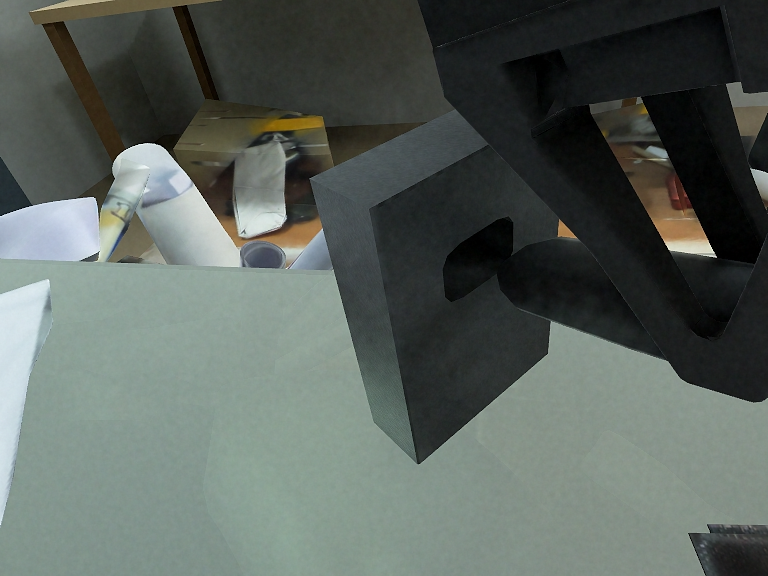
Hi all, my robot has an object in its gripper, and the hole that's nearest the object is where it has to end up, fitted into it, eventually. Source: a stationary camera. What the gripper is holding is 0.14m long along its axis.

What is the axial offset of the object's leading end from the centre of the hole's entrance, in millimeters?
8.0 mm
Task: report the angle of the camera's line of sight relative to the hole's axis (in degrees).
56°
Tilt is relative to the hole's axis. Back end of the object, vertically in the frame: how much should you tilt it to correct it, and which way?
10°, down
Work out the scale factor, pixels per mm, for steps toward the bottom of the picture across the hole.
3.4
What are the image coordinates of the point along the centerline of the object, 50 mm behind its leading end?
(701, 311)
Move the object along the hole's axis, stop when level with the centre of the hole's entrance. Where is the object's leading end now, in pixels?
(497, 257)
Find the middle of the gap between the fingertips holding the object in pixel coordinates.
(755, 349)
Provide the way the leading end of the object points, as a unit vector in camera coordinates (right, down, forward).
[-0.58, -0.22, 0.79]
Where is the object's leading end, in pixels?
(518, 267)
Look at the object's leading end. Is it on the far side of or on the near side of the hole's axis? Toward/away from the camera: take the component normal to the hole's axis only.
Far side
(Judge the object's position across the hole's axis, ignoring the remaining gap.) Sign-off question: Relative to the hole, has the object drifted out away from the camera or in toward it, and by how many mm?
Out away from the camera, 7.8 mm
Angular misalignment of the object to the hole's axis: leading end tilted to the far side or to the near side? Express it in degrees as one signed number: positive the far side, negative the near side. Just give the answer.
9
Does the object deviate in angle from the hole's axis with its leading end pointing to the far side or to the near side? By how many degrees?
Far side, 9°
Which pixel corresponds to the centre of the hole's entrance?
(480, 259)
